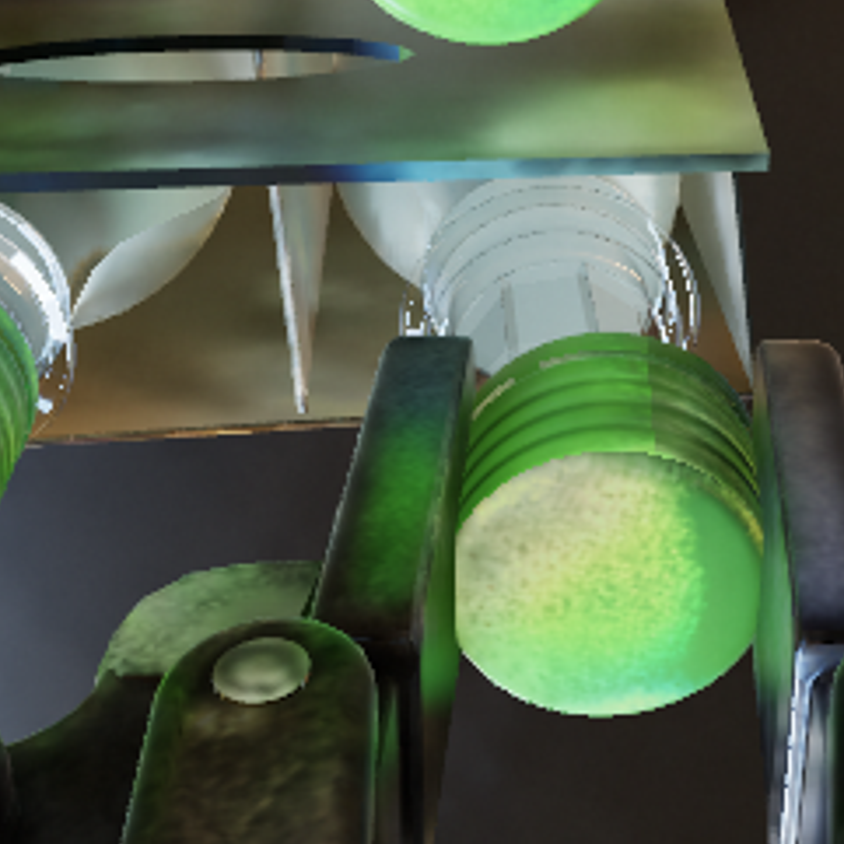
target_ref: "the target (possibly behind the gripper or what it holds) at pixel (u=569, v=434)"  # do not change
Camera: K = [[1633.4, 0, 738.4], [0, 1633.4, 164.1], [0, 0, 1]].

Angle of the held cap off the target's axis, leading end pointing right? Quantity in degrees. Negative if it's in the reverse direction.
5

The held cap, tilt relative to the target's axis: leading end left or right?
right
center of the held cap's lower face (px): x=605, y=460
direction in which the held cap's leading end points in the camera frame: [-0.09, -0.41, 0.91]
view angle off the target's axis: 32 degrees
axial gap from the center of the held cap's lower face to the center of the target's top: 4.9 mm
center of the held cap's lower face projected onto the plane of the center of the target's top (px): x=599, y=429
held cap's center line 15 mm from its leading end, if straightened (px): x=626, y=566
